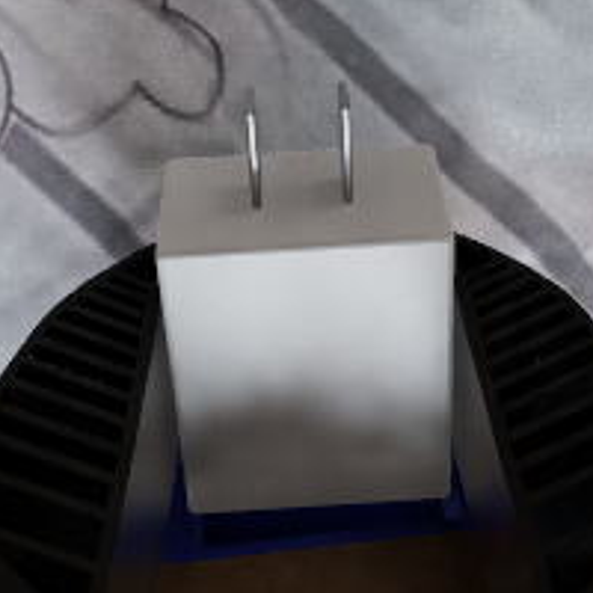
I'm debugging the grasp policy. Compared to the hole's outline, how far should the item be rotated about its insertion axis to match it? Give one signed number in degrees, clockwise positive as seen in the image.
-3°
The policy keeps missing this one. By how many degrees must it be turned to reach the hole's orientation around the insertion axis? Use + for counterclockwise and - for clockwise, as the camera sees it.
3°
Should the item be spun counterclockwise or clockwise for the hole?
Counterclockwise
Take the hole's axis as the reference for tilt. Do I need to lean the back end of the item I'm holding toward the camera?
No.
